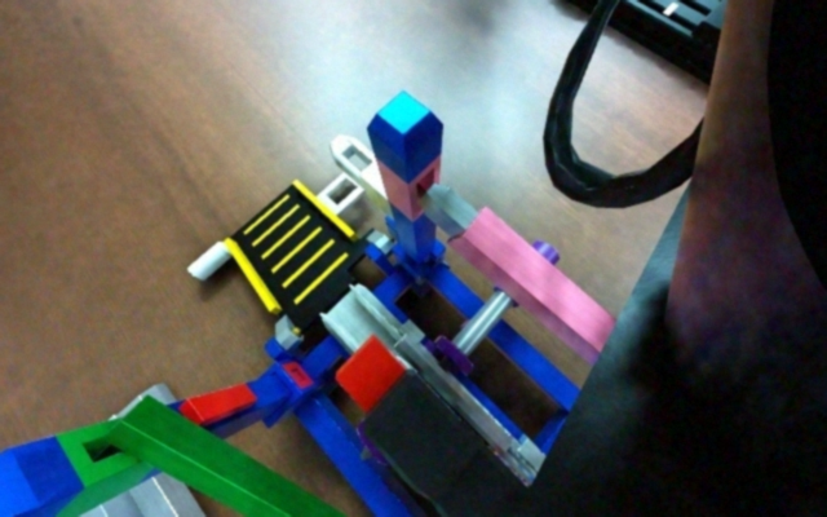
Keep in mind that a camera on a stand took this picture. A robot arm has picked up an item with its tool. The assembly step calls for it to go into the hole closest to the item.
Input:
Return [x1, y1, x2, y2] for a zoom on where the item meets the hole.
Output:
[330, 90, 520, 280]
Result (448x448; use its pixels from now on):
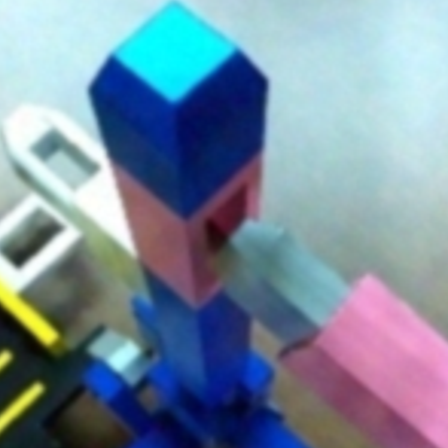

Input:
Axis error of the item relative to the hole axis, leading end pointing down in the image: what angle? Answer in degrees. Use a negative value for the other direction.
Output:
0

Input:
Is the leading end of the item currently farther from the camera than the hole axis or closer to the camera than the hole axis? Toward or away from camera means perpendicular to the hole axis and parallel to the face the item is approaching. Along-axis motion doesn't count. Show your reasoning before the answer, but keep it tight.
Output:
Leading end at [227, 241], hole at [226, 238]
Gap along the axis ≈ 2.2 mm
Pushed straight in, it lands at [213, 229]
Its miss has a component of 15.9 px closer to the camera
Scale that way ≈ 2.99 px/mm
Offset = 15.9 / 2.99 = 5.3 mm
So: Closer

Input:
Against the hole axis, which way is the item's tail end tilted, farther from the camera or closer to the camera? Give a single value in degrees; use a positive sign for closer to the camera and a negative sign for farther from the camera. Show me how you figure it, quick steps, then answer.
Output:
If it were straight, the item would be seen about 71° from end-on
It's seen about 89° from end-on
Its tail end leans 89 - 71 = 18° farther from the camera, so its leading end points closer to the camera
So: -18
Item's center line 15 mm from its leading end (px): [328, 328]
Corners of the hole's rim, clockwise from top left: [204, 221], [247, 181], [243, 252], [208, 286]
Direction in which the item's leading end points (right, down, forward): [-0.77, -0.63, -0.09]
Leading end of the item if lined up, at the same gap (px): [239, 249]
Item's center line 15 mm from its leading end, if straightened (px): [328, 328]
